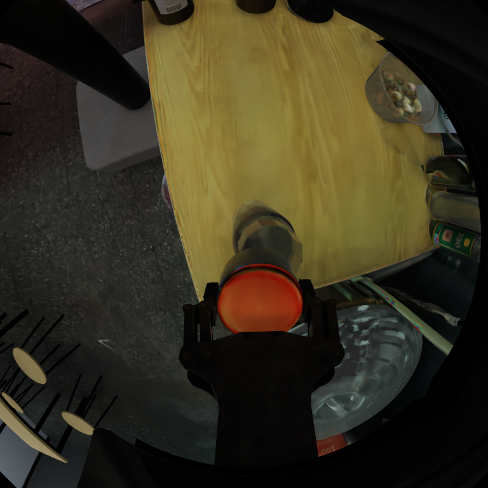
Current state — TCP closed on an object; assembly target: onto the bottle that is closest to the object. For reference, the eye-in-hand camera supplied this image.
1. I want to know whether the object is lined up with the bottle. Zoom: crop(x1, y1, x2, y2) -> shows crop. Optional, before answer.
crop(160, 190, 340, 370)
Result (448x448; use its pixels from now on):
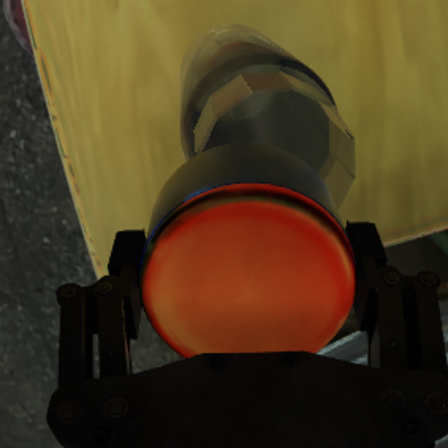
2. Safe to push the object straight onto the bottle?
Not yet. Swing the object's tail end 4° right and 2° farther from the camera, pivoting on its leading end. Move the object 0.018 m right and 0.014 m closer to the camera. Then slide it straight on.
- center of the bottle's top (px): (277, 166)
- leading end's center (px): (244, 231)
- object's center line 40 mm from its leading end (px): (249, 291)
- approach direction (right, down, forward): [-0.05, -0.27, 0.96]
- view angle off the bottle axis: 21°
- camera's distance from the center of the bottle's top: 19.6 cm
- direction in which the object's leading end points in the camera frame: [0.03, -0.25, 0.97]
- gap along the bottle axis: 0.009 m
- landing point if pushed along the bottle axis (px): (241, 220)
